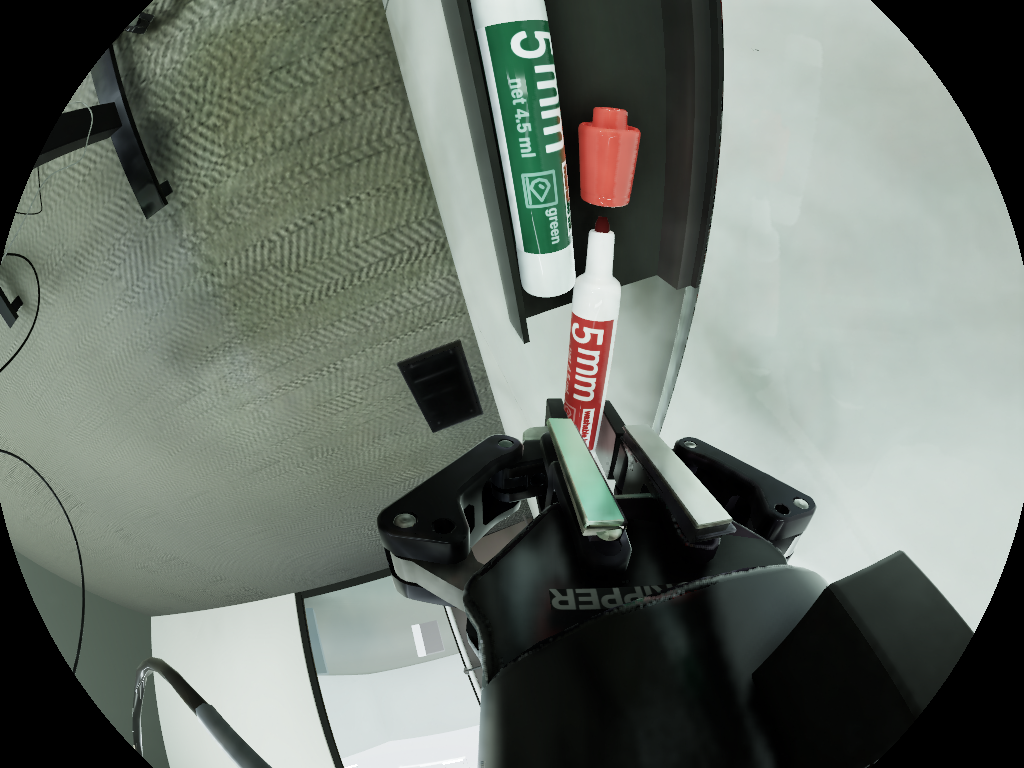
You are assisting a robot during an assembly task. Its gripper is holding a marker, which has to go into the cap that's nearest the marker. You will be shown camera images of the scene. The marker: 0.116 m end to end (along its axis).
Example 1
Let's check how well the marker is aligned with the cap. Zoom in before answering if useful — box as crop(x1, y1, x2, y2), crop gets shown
crop(540, 160, 680, 300)
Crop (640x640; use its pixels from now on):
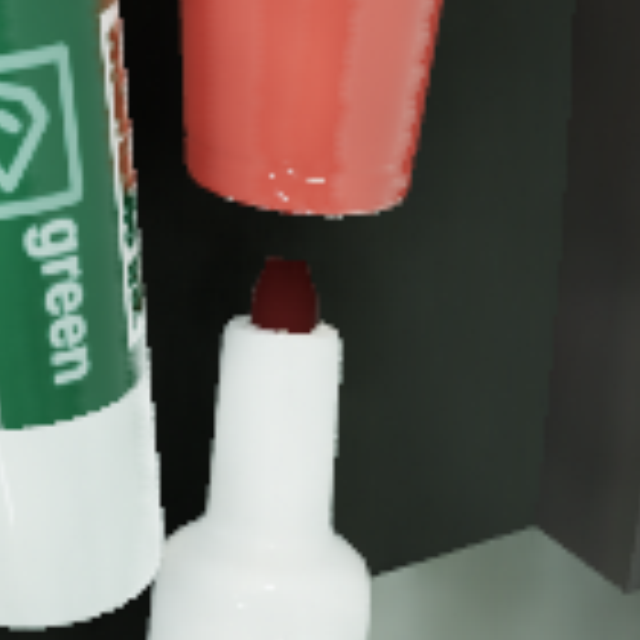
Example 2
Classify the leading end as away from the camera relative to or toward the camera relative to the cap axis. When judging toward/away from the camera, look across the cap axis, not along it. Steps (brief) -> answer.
Leading end at (287, 260), cap at (296, 179)
Gap along the axis ≈ 7.4 mm
Pushed straight in, it lands at (295, 167)
Its miss has a component of 12.4 px away from the camera
Scale that way ≈ 4.24 px/mm
Offset = 12.4 / 4.24 = 2.9 mm
Answer: Away
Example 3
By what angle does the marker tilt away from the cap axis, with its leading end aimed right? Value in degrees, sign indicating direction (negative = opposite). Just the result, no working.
-1
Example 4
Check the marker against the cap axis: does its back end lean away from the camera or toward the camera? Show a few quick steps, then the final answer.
Leading end at (287, 260)
20 mm back along its center line: (269, 514)
If it were straight, that would be at (265, 491)
The difference has a component of 26.9 px toward the camera
At about 6.19 px/mm, that's 26.9 / 6.19 = 4.3 mm
Its back end leans asin(4.3 / 20) = 12° that way, so its leading end points away from the camera
Answer: Toward
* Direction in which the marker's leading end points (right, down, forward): [-0.02, -0.81, -0.58]
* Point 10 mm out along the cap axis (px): (285, 307)
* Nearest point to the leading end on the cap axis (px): (288, 274)
